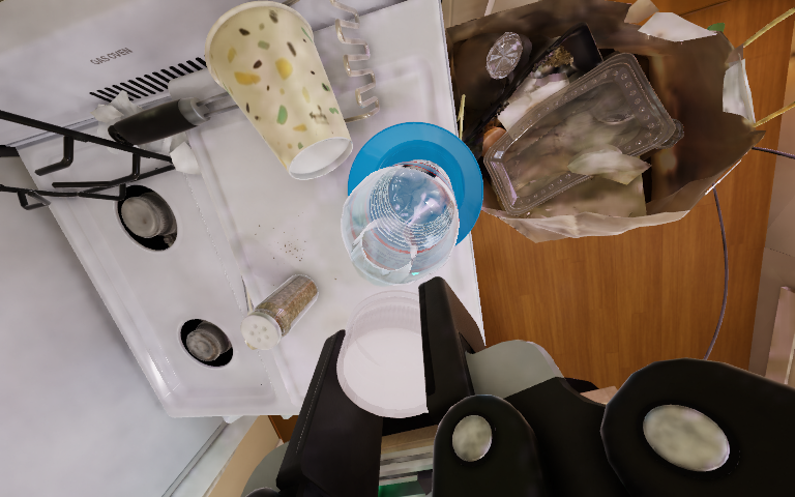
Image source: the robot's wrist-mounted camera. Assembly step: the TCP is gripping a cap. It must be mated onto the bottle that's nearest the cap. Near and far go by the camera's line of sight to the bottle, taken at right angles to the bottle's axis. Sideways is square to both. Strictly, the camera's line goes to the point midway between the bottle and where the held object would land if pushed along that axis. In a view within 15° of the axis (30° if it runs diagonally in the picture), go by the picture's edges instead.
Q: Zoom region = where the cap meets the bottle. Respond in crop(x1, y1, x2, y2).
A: crop(250, 220, 470, 440)
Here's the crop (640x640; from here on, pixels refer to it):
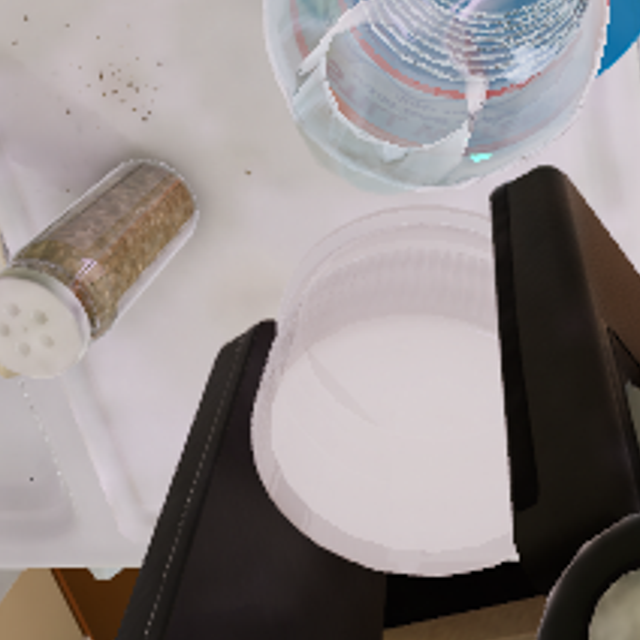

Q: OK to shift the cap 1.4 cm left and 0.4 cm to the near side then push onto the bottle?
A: No. Swing the cap's back end 5.8 degrees left, pivoting on its leading end. Then make that move, and guide it straight on.

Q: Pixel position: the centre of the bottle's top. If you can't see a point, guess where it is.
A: (381, 111)

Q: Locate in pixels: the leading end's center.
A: (428, 337)

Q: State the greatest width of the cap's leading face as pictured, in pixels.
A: 302 px

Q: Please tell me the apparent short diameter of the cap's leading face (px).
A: 249 px

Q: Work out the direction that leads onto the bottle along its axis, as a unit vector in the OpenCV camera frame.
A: [0.15, -0.33, 0.93]

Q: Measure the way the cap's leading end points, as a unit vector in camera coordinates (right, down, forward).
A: [0.06, -0.35, 0.93]

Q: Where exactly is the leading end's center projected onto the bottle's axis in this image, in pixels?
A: (302, 248)
